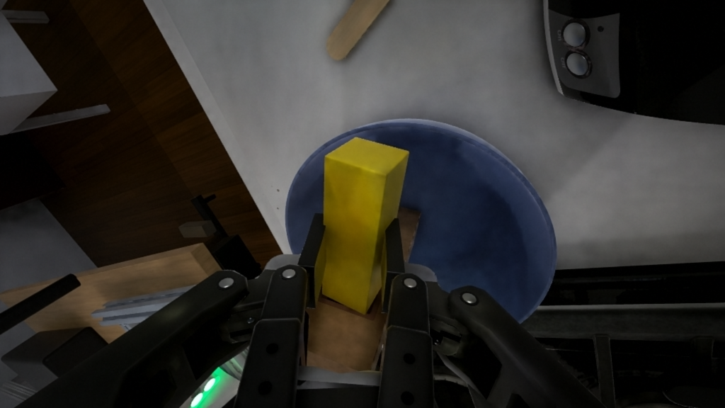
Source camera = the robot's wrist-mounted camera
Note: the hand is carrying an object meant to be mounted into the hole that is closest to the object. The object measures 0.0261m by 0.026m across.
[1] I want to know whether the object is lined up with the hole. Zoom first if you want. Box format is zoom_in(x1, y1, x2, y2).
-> zoom_in(240, 120, 480, 360)
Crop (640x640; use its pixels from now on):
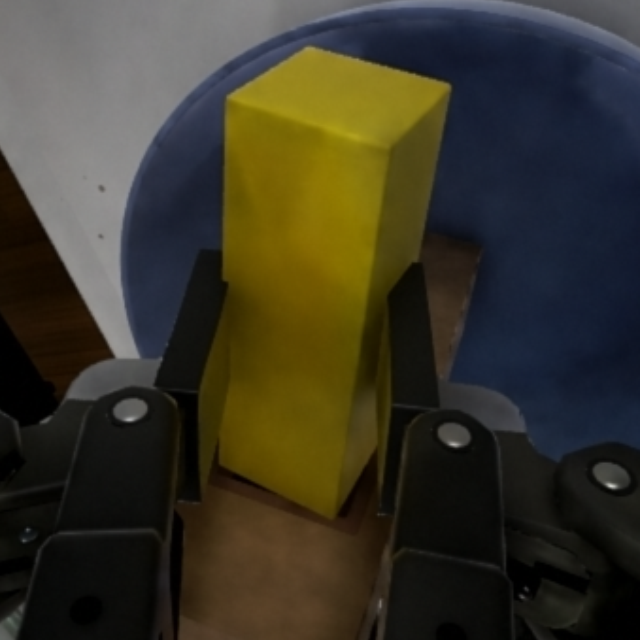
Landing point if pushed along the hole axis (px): (304, 452)
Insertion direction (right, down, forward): [-0.09, 0.85, 0.52]
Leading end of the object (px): (304, 447)
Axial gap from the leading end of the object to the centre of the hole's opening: 1 mm
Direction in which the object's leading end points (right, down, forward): [-0.09, 0.83, 0.55]

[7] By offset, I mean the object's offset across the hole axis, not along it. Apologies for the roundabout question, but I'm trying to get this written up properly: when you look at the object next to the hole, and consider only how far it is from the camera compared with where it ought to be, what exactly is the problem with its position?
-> It's too close to the camera

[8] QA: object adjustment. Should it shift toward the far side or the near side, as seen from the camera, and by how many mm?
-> Far side, 2 mm
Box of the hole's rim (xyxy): [215, 383, 384, 519]

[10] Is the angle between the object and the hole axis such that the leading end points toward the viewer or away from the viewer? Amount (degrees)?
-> 1.7° away
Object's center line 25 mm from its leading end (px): (314, 359)
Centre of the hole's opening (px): (304, 445)

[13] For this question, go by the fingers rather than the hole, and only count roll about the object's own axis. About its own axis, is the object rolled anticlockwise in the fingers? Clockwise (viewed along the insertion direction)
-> No

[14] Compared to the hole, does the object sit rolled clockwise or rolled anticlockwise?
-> Clockwise

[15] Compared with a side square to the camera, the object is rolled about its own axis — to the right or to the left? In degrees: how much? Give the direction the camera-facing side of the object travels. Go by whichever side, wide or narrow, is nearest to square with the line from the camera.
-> 22.8° left
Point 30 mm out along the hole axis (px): (316, 336)
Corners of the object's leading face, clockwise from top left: (280, 385), (386, 430), (333, 522), (217, 465)
